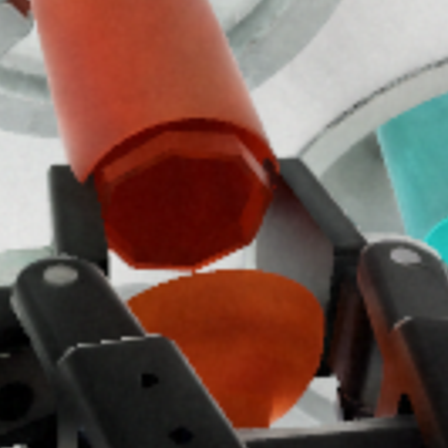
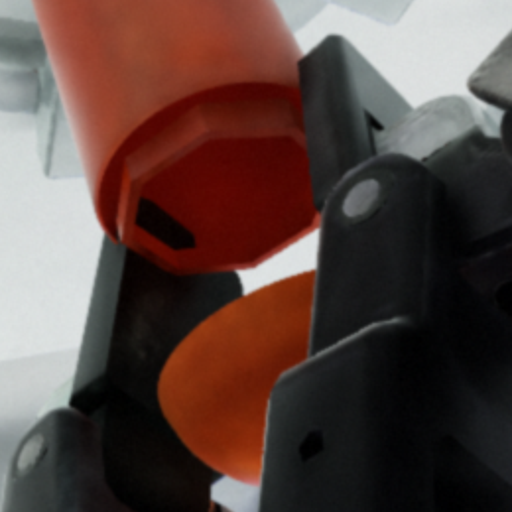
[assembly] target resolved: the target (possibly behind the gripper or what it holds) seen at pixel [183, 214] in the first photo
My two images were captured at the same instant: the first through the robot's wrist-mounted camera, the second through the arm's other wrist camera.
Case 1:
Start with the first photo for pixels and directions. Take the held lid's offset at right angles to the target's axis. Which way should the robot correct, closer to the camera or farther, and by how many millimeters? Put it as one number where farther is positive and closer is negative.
-3.9 mm
